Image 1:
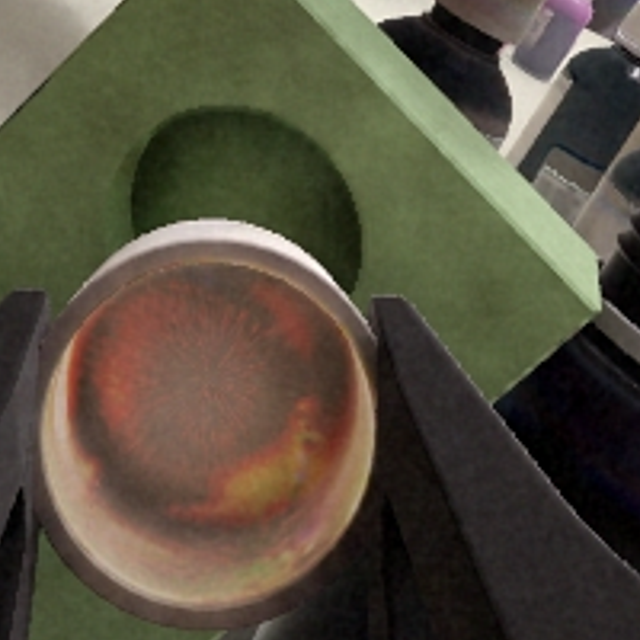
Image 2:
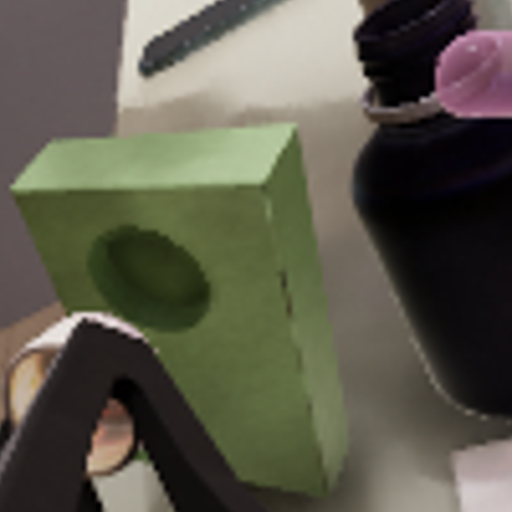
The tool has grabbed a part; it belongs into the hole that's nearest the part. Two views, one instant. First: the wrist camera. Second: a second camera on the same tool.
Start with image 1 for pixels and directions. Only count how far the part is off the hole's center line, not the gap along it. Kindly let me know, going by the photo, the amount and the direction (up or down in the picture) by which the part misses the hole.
Down, 2.1 mm
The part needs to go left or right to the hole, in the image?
Left
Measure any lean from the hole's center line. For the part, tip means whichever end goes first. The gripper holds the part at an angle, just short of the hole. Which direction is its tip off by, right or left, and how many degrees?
Left, 15 degrees
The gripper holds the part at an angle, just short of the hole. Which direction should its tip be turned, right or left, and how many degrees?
Right, 15 degrees
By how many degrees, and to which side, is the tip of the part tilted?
15° to the left
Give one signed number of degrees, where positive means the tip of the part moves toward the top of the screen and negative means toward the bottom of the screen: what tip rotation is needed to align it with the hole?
7
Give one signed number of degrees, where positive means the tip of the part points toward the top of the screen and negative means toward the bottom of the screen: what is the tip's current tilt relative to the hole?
-7
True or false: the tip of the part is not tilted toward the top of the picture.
True
